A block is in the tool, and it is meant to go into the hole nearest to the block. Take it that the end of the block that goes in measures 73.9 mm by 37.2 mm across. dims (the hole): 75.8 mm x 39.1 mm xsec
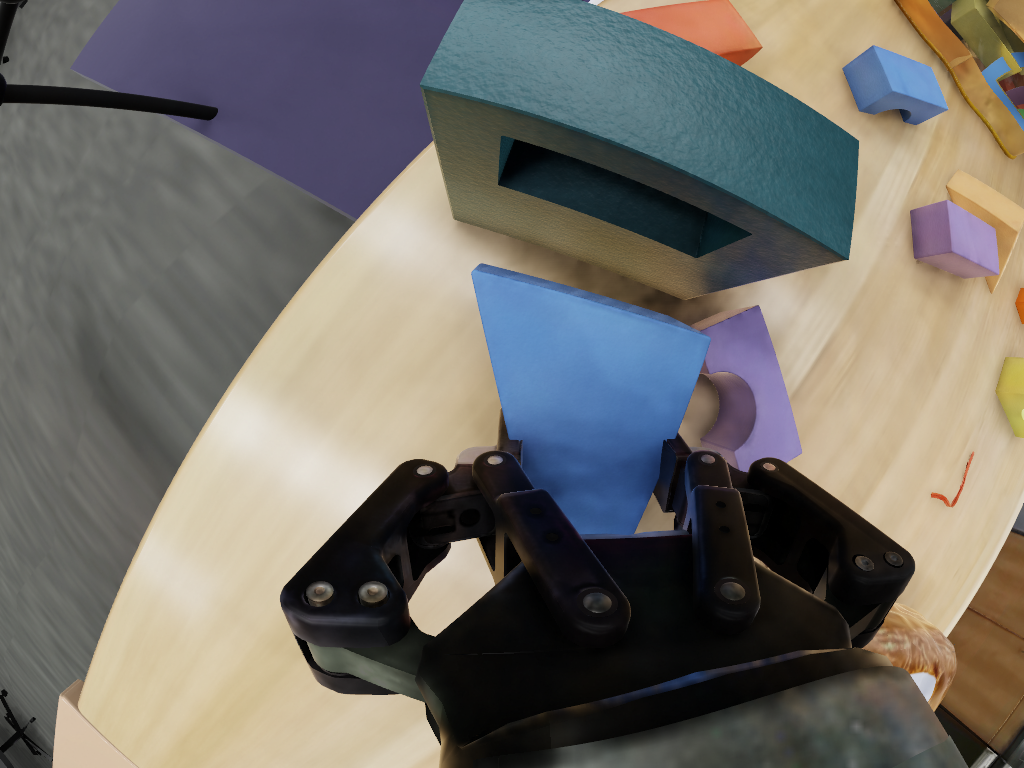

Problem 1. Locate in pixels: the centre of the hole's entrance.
[616, 202]
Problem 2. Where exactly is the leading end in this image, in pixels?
[588, 294]
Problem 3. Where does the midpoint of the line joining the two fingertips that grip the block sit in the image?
[578, 428]
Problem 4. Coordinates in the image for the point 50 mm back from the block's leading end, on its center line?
[546, 435]
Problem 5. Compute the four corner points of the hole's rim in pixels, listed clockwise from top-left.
[500, 134], [753, 234], [696, 258], [497, 185]
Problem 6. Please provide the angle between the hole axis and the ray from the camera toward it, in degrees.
67°
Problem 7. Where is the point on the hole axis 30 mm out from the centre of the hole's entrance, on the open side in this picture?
[589, 292]
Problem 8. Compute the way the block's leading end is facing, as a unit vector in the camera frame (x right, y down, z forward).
[0.25, -0.92, -0.29]
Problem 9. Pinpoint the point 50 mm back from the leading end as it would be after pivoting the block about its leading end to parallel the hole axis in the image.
[540, 444]
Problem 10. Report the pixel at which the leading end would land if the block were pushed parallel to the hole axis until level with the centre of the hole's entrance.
[613, 214]
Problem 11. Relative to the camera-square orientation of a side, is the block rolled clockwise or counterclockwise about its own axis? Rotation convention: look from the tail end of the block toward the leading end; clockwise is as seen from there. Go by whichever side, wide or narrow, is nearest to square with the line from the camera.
Clockwise
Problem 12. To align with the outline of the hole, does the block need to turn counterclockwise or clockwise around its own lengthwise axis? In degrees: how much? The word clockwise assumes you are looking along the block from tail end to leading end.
Counterclockwise, 2°
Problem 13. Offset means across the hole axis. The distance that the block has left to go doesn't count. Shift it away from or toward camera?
Toward
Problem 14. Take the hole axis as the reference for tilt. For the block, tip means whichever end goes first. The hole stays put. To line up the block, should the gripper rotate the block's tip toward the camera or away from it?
Rotate the tip 14° away from the camera.
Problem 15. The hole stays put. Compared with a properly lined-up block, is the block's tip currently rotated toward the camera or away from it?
The tip is rotated 14° toward the camera.
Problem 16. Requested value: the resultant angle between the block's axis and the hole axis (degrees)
14°
